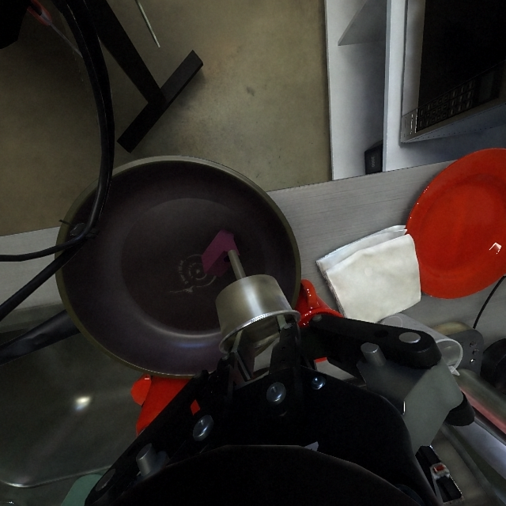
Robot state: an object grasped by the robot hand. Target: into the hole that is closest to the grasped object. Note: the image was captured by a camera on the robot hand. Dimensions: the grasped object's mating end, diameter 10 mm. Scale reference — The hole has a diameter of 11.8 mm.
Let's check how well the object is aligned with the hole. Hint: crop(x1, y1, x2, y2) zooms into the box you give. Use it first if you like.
crop(160, 210, 260, 310)
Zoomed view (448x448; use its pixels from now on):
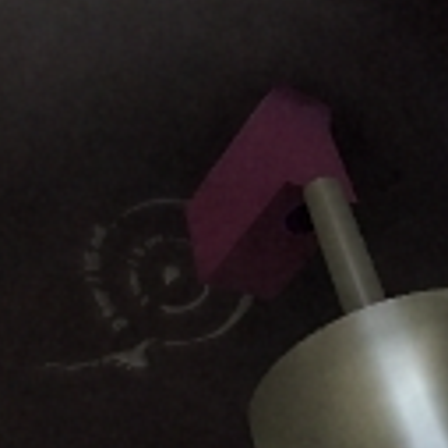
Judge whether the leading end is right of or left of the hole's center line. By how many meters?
right, 0.0063 m
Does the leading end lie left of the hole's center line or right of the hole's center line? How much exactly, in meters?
right, 0.0063 m
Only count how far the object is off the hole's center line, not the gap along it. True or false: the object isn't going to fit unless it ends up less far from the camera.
False
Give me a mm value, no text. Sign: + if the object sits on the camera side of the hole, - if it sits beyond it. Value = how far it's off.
8.9
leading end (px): (322, 191)
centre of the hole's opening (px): (306, 218)
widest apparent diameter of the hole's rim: 45 px
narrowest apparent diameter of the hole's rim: 29 px
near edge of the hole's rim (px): (301, 204)
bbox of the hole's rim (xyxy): [284, 202, 328, 233]
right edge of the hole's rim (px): (327, 211)
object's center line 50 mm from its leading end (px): (382, 354)
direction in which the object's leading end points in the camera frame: [-0.34, -0.70, 0.63]
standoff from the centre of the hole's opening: 0.0006 m
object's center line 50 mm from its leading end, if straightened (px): (381, 353)
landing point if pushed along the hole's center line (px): (322, 189)
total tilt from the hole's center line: 0.5 degrees
